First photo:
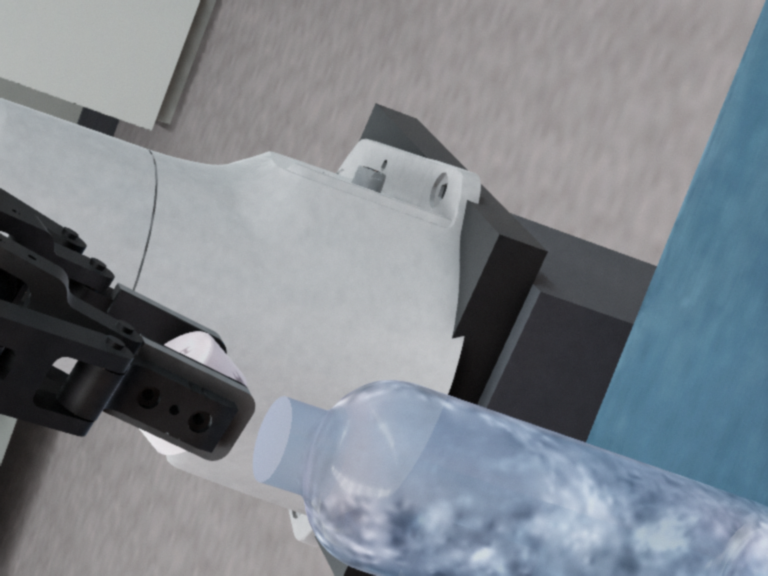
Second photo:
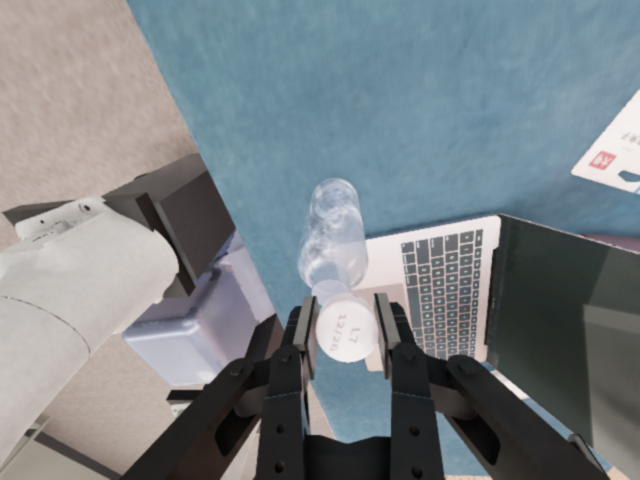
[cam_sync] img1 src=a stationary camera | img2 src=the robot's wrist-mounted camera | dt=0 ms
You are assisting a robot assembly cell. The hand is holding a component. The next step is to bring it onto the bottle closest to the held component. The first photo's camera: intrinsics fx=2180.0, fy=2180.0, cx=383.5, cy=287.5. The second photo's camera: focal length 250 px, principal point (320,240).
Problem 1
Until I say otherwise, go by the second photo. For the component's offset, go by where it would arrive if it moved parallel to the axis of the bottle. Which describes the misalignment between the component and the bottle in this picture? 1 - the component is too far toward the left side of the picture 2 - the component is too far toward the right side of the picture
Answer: 2

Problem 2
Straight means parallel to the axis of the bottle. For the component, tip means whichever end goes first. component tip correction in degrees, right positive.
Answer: -3

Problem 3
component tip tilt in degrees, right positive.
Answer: 3

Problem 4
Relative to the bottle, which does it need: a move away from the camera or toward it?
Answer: away

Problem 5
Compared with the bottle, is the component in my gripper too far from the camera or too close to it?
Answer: It's too close to the camera.

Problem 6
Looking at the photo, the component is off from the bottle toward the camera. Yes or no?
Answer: Yes

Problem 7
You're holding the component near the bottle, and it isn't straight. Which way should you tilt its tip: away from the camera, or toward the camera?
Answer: toward

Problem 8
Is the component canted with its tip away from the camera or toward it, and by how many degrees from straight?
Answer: Tip away from the camera, 31°
